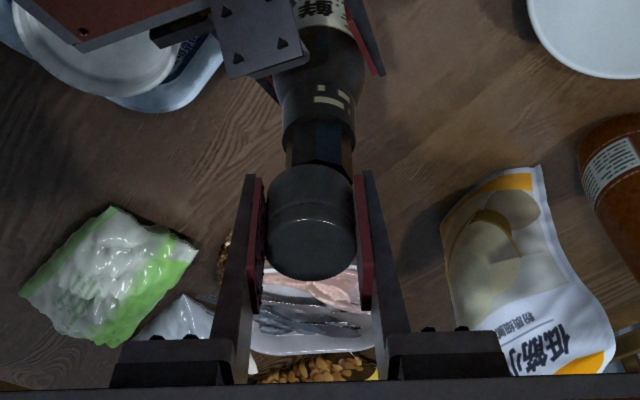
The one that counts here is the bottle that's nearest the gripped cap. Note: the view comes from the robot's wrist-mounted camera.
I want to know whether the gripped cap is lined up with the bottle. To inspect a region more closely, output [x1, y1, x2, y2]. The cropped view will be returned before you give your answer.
[230, 110, 430, 310]
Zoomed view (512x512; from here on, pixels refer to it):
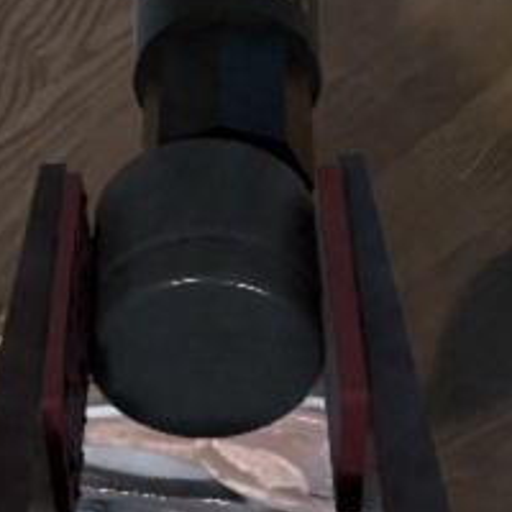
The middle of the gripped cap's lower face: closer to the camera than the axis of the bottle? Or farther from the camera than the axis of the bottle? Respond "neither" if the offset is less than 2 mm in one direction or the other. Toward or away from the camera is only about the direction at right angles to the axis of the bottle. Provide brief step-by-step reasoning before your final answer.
Leading end at [205, 228], bottle at [226, 191]
Gap along the axis ≈ 10.2 mm
Pushed straight on, it lands at [206, 176]
Its miss has a component of 14.3 px closer to the camera
Scale that way ≈ 4.88 px/mm
Offset = 14.3 / 4.88 = 2.9 mm
Answer: Closer
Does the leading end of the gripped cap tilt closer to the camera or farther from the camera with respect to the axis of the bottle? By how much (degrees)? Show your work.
Leading end at [205, 228]
20 mm back along its center line: [206, 327]
If it were straight, that would be at [202, 339]
The difference has a component of 11.1 px closer to the camera
At about 4.89 px/mm, that's 11.1 / 4.89 = 2.3 mm
Its rear end leans asin(2.3 / 20) = 7° that way, so its leading end points farther from the camera
Answer: Farther, 7°
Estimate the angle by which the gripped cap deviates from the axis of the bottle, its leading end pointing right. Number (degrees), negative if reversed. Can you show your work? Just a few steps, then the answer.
Leading end at [205, 228]
20 mm back along its center line: [206, 327]
If it were straight, that would be at [202, 339]
The difference has a component of 3.4 px right
At about 7.7 px/mm, that's 3.4 / 7.7 = 0.4 mm
Its rear end leans asin(0.4 / 20) = 1° that way, so its leading end points left
Answer: -1
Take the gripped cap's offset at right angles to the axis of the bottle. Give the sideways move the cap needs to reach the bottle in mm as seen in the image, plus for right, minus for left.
+2.9 mm
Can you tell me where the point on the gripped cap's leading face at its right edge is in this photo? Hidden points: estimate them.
[316, 228]
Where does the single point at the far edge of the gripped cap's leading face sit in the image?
[204, 309]
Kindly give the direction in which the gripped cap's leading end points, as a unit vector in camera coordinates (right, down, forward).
[-0.02, -0.64, 0.76]
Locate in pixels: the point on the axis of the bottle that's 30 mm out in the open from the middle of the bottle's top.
[224, 352]
